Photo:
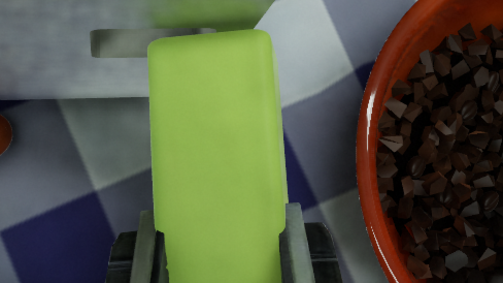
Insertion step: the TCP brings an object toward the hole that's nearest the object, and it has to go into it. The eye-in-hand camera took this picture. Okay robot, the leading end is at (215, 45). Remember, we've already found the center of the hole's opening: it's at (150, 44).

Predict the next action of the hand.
Turn the object 17° clockwise, as seen from its rear end. Move the object 18.5 mm left and 2.9 mm away from the camera. Then slide it straight in.

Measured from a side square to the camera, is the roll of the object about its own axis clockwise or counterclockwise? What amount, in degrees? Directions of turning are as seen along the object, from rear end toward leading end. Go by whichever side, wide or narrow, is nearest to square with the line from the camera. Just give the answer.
8° counterclockwise

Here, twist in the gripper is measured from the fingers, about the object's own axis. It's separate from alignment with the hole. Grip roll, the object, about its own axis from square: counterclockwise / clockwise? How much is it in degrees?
6° counterclockwise

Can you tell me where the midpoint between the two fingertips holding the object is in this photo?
(222, 230)

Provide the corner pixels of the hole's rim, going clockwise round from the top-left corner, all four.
(88, 29), (218, 28), (202, 56), (91, 58)

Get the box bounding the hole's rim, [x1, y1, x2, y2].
[88, 28, 218, 58]

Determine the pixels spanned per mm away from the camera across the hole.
0.9

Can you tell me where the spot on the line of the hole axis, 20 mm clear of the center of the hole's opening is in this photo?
(153, 112)

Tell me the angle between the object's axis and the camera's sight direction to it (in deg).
76

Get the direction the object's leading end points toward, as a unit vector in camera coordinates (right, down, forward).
[-0.06, -0.98, 0.18]

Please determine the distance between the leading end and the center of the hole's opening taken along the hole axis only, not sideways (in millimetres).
1.9

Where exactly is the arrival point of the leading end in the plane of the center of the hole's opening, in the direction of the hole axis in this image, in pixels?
(215, 39)

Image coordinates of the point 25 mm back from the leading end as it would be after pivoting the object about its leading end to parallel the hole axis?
(219, 133)

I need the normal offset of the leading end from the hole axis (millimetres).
18.7
